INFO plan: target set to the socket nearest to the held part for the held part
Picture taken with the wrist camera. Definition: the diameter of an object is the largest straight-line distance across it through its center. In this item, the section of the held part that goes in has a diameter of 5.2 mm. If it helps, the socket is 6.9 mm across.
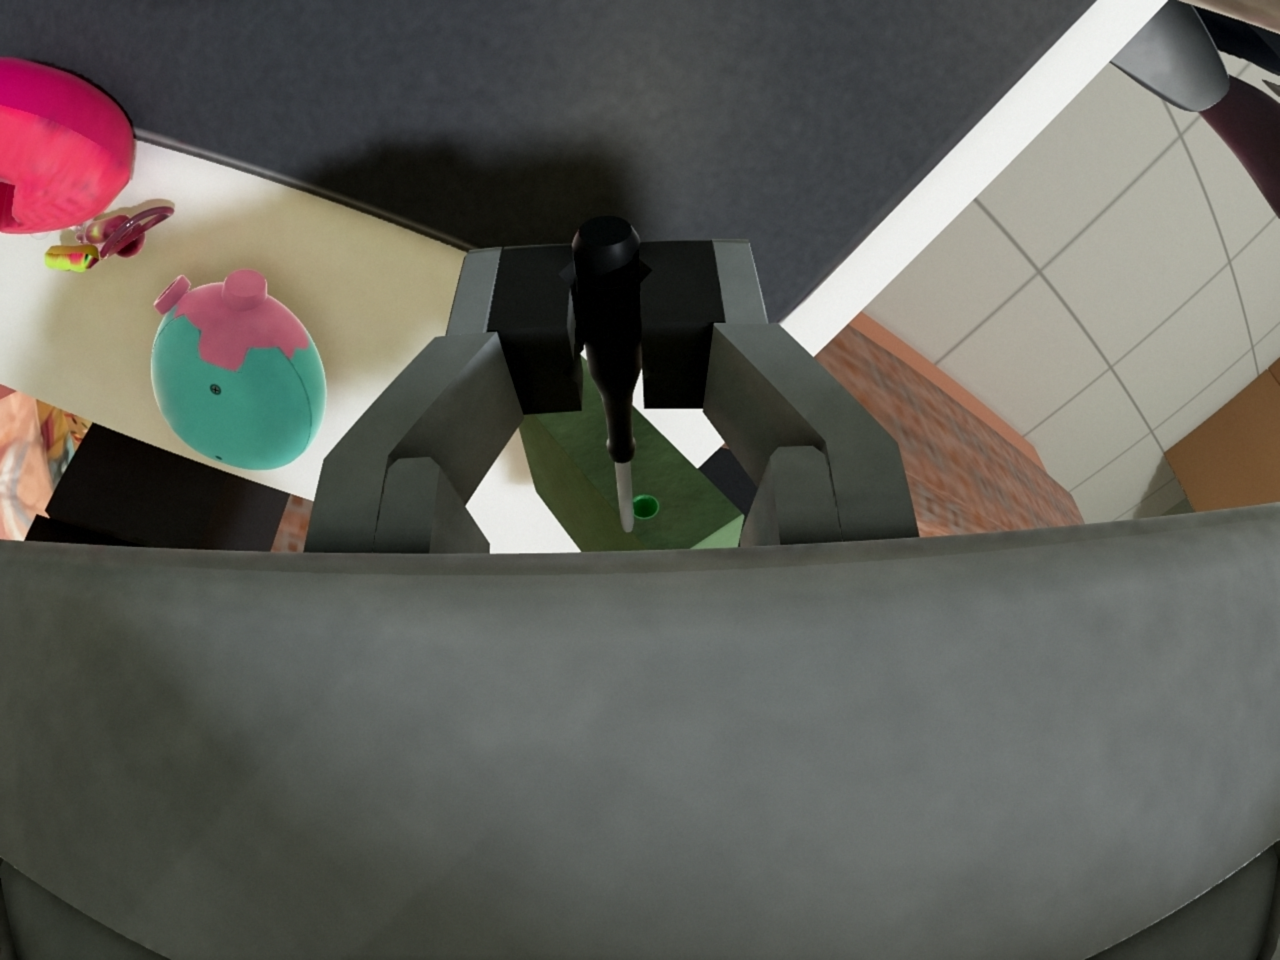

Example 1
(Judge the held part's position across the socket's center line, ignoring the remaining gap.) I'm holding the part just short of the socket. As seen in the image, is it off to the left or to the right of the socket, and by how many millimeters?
To the left, 4.4 mm
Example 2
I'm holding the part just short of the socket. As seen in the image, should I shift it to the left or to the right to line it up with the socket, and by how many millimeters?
To the right, 4.4 mm
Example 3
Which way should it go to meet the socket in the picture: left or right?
Right
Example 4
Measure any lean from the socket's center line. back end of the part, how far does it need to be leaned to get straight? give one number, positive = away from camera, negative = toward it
+8°
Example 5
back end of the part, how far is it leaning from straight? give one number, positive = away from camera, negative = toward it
-8°
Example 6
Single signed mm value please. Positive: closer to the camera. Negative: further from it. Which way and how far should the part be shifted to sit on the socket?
-7.2
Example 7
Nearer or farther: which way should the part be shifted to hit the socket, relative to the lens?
Farther
